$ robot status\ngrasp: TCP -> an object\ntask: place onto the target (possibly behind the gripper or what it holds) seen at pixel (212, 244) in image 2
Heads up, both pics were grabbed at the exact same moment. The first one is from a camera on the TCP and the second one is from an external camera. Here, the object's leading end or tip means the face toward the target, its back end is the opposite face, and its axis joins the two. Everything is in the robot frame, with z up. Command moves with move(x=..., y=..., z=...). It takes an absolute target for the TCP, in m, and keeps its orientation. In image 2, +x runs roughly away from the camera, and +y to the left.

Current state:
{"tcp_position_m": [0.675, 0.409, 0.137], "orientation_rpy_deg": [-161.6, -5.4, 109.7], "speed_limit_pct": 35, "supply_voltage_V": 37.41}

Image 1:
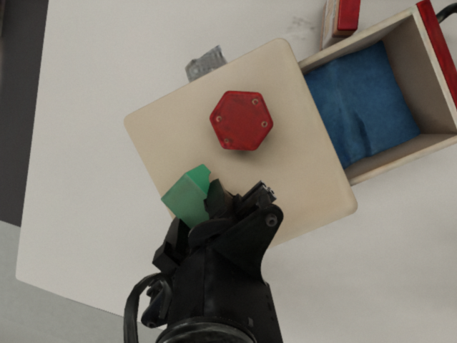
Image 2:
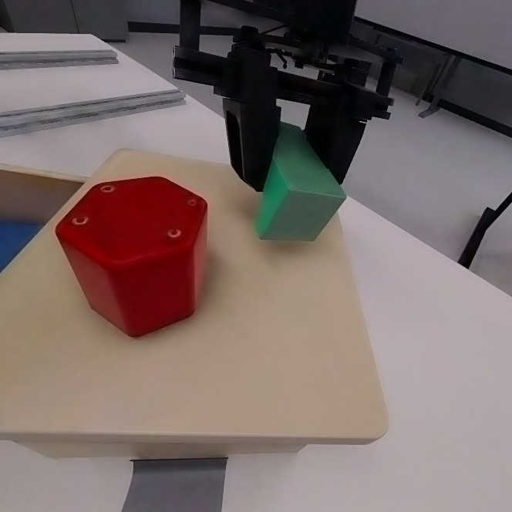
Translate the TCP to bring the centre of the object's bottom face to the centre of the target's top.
move(x=0.656, y=0.434, z=0.118)

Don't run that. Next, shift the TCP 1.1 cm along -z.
move(x=0.675, y=0.409, z=0.126)
